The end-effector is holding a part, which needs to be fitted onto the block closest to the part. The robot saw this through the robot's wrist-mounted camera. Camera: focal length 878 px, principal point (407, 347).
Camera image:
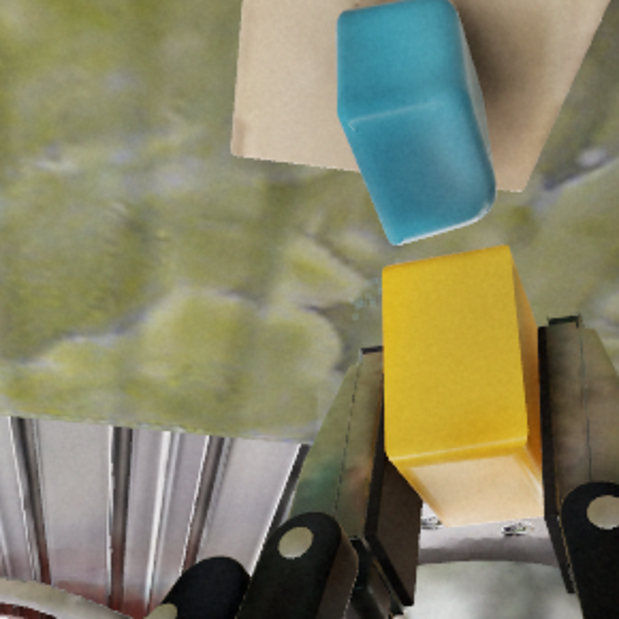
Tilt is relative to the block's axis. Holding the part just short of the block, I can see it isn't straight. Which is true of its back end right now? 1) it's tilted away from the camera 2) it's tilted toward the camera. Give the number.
1

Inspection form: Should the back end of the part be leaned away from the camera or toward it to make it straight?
The back end should be leaned 7° toward the camera.

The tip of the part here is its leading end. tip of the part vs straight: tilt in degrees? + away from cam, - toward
-7°

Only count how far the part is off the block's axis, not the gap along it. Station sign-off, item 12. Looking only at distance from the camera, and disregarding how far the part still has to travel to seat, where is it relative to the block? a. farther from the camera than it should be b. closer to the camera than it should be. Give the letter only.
a

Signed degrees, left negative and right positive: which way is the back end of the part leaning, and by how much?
-2°

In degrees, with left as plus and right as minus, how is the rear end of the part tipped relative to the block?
+2°

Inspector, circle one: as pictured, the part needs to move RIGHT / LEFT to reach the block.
Left
